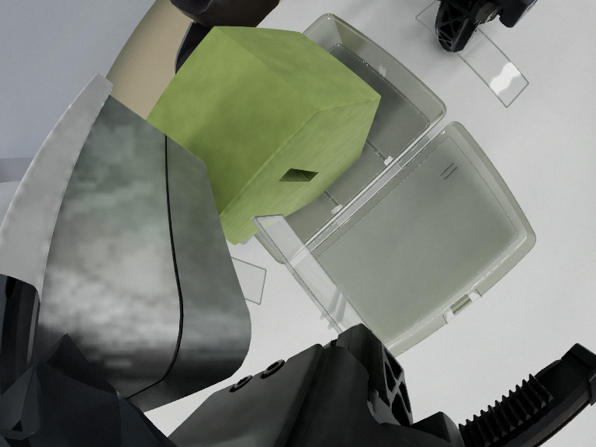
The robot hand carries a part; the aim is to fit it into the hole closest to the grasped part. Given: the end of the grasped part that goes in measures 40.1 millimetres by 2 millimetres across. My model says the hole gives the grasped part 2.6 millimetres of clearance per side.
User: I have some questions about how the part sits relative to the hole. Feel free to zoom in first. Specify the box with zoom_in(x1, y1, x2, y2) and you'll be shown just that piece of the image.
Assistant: zoom_in(200, 80, 460, 340)
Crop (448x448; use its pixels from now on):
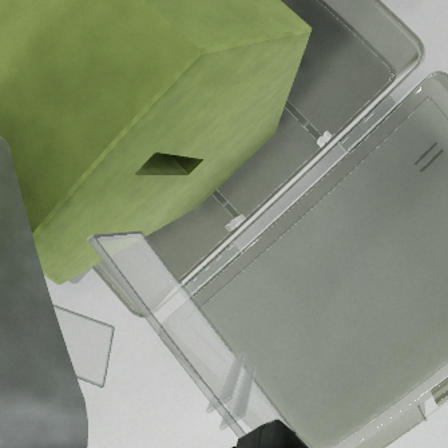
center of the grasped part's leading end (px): x=118, y=234
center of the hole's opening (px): x=174, y=165
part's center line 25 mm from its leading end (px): x=171, y=304
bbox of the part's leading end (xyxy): [86, 230, 142, 239]
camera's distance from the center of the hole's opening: 12.2 cm
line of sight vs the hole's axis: 77 deg
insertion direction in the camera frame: [-0.66, -0.74, 0.10]
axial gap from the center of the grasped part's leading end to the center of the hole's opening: 2 mm
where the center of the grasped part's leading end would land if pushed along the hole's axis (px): x=114, y=229
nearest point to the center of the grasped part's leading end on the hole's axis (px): x=179, y=170

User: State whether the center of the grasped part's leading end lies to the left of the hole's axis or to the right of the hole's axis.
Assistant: left

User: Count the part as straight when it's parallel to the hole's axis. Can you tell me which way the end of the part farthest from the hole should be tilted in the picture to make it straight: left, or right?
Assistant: Right

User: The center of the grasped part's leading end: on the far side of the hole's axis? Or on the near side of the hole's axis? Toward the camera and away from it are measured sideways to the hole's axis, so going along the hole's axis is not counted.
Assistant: far side

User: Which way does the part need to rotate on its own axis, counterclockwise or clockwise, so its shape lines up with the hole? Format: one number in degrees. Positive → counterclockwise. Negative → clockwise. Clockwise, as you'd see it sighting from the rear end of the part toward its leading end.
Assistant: +6
